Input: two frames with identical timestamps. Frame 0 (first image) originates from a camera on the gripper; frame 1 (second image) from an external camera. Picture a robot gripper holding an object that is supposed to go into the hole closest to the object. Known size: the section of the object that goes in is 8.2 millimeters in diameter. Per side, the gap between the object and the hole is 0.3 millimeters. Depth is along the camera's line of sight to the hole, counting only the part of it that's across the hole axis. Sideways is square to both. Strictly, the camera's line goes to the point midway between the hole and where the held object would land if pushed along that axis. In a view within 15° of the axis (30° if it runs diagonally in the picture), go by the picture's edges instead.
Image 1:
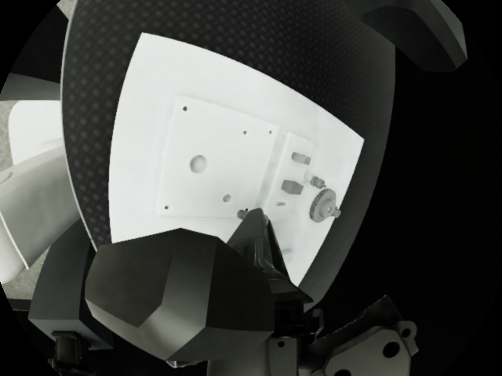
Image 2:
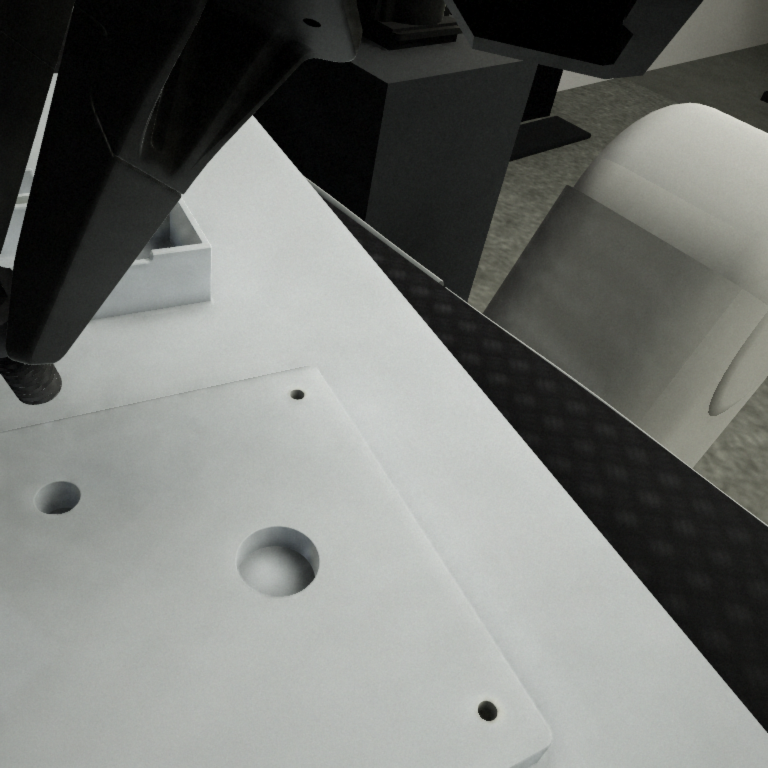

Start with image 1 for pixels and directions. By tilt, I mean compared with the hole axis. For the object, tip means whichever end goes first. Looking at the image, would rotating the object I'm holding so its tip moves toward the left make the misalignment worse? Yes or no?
Yes
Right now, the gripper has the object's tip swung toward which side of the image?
Left
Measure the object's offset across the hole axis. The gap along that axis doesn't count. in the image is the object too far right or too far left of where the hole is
too far left
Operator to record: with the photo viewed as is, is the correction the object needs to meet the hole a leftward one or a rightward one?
Rightward
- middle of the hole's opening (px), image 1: (227, 198)
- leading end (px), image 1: (240, 213)
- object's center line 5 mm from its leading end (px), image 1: (244, 215)
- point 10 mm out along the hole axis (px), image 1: (231, 202)
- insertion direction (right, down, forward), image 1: [-0.50, -0.38, 0.77]
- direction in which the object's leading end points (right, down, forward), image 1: [-0.71, -0.16, 0.68]
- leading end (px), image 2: (39, 387)
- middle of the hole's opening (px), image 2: (57, 497)
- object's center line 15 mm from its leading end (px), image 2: (11, 343)
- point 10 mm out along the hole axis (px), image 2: (51, 466)
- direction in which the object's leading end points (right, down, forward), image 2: [-0.09, 0.50, 0.86]
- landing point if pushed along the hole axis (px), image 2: (60, 494)
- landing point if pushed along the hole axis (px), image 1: (226, 198)
